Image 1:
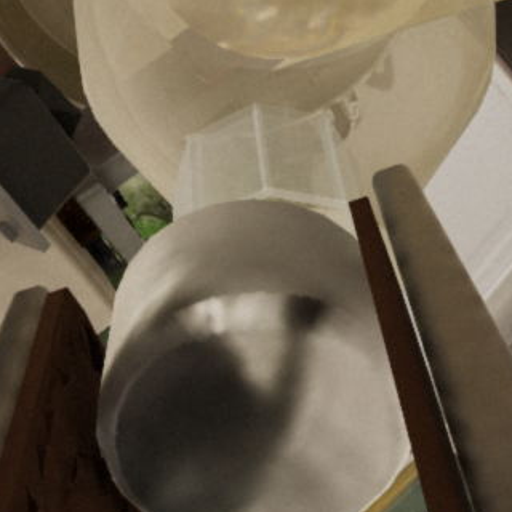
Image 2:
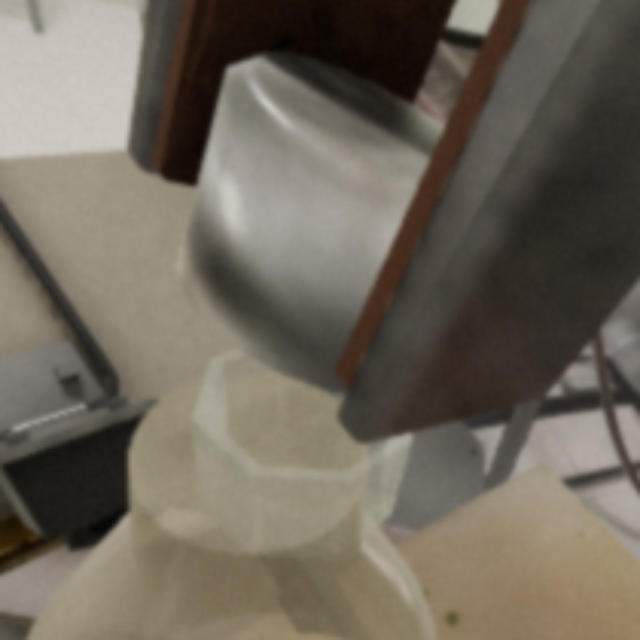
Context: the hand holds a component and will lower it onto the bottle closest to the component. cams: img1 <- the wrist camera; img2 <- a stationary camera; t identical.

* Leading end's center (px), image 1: (251,321)
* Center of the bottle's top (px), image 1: (276,265)
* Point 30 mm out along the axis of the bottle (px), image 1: (303,485)
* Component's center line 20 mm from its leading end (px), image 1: (259,442)
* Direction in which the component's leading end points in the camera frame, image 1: [-0.07, -0.45, 0.89]
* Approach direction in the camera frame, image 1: [-0.10, -0.66, 0.74]
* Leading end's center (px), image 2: (335,305)
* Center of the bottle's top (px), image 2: (312,398)
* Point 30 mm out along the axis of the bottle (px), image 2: (333,151)
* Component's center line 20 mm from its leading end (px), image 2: (408,138)
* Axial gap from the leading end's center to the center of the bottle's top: 10.8 mm
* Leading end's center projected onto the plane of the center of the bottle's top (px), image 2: (328,375)
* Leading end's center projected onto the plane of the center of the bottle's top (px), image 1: (245,252)
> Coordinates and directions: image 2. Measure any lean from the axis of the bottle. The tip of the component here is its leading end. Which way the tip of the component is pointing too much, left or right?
It points too much to the left.
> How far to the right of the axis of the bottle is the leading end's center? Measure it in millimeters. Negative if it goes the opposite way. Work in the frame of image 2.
+1.5
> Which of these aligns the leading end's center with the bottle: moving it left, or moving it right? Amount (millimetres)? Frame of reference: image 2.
Left, 1.5 mm
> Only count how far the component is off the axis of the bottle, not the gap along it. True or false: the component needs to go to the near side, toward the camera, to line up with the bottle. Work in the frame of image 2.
True
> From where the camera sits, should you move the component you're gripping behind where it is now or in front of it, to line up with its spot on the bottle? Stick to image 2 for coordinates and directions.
In front
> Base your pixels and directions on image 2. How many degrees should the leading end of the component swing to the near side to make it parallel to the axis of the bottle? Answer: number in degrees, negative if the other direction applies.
-6
